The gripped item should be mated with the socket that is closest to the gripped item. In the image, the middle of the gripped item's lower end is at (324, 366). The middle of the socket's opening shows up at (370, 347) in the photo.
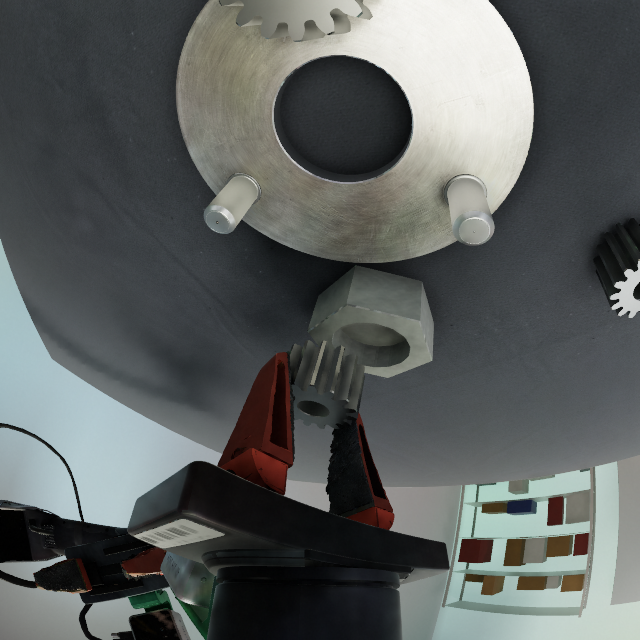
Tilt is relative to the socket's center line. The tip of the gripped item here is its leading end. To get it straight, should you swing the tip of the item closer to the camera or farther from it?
closer
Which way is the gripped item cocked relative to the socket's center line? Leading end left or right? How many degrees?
0°
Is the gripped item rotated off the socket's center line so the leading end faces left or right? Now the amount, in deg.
0°
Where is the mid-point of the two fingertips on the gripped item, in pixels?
(320, 382)
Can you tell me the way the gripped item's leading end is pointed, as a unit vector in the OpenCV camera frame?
[0.23, -0.70, 0.67]
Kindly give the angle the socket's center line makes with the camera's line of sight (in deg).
57
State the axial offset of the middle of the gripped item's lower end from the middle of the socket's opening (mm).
18.3
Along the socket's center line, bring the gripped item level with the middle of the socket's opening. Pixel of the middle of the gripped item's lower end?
(332, 337)
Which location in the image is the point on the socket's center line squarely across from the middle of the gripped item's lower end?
(365, 376)
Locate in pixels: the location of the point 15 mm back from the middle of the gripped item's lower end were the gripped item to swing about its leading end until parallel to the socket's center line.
(317, 392)
